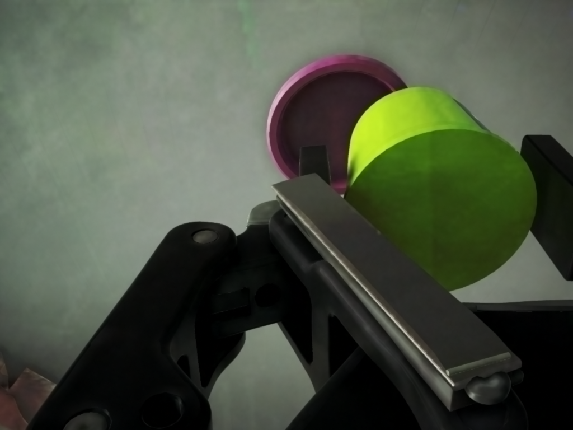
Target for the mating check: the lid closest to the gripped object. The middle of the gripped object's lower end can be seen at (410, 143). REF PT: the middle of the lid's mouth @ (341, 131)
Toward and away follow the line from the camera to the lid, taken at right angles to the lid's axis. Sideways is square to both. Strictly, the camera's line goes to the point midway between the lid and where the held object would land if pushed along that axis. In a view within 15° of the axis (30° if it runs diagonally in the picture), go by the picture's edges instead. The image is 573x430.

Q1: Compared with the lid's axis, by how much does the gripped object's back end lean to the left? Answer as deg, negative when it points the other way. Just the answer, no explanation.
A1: -1
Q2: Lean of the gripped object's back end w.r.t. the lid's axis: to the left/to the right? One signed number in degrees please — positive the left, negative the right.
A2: -1
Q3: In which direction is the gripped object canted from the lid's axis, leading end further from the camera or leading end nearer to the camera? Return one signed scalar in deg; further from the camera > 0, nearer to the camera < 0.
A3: 2
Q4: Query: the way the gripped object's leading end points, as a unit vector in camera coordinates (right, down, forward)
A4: [0.00, -0.47, 0.88]
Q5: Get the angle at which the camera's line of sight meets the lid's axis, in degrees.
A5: 23
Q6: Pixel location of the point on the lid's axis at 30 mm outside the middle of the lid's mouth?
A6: (349, 171)
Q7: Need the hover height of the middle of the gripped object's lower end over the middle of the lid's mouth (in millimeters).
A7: 16.7
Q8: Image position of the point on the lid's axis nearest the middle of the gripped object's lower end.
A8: (345, 152)
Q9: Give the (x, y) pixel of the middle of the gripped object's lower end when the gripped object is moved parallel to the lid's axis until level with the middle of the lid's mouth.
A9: (401, 123)
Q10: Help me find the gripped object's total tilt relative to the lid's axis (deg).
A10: 2
